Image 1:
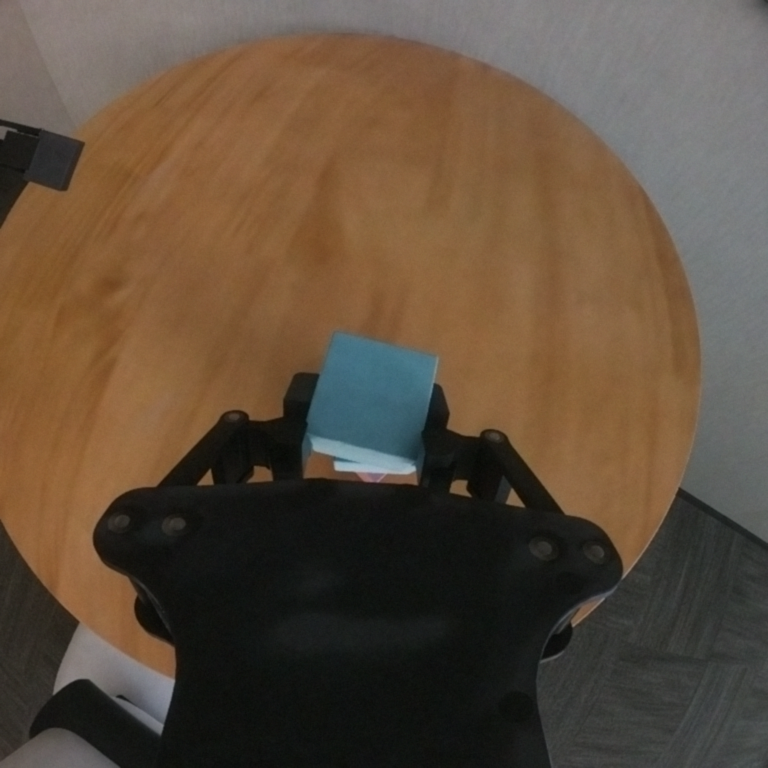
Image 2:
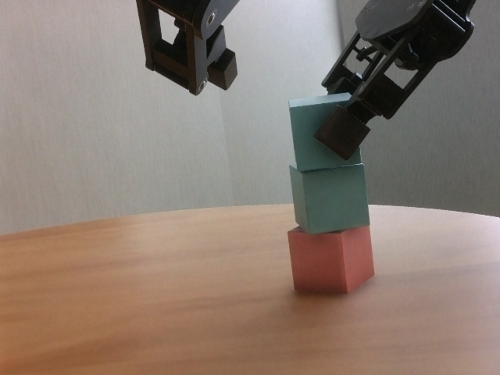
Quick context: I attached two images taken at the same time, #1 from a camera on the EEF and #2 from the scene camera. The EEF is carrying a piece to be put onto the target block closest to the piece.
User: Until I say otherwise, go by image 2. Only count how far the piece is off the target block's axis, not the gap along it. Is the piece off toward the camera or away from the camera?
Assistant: toward the camera

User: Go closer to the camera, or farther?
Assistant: Farther.

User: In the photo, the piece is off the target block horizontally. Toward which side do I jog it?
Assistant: The left side

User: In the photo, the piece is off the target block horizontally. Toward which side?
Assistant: The right side

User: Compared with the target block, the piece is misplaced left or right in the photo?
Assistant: Right

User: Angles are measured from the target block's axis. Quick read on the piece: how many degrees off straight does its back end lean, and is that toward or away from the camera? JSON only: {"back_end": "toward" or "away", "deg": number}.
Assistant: {"back_end": "toward", "deg": 1.9}

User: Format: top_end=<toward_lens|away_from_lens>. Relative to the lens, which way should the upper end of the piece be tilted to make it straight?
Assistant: top_end=away_from_lens

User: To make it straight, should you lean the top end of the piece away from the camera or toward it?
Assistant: away
